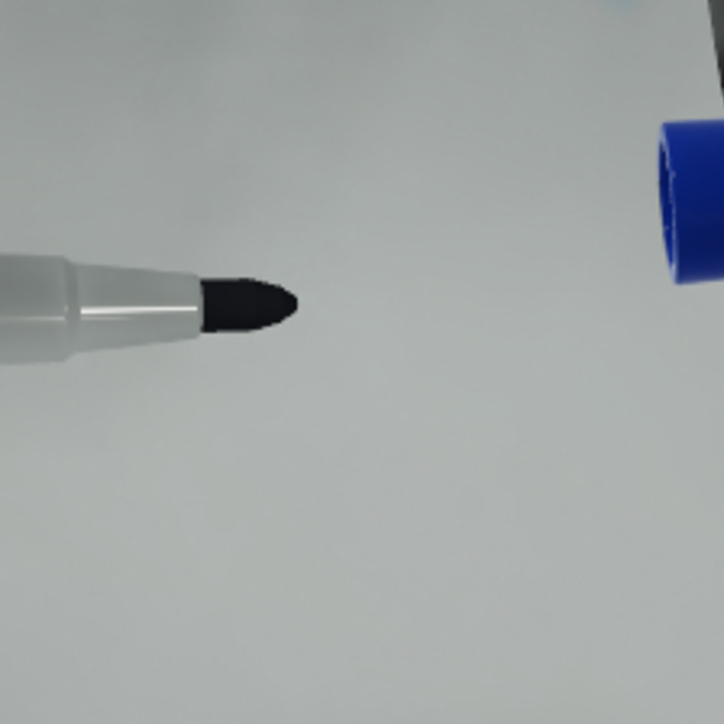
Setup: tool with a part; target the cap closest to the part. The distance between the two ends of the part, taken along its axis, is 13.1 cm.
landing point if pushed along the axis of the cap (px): (671, 268)
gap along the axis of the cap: 32.0 mm

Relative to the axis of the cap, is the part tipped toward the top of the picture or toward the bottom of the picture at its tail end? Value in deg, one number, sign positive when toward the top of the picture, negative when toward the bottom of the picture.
+4
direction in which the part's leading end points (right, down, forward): [0.97, -0.04, 0.22]

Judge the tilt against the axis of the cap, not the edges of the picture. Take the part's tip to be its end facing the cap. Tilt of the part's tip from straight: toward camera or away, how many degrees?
Away, 15°

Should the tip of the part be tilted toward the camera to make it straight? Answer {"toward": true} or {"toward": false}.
{"toward": true}
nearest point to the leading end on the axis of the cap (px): (290, 240)

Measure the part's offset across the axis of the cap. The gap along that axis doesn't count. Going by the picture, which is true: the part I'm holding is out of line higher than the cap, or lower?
lower

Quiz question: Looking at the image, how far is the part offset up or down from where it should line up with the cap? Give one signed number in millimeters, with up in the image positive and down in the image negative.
-5.4 mm

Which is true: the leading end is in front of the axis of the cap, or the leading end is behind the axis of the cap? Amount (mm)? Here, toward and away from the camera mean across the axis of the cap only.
Can't tell exactly from this view: somewhere between 10.0 mm in front and 3.0 mm behind. A closer look or another angle would help.
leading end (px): (297, 303)
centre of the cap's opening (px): (666, 204)
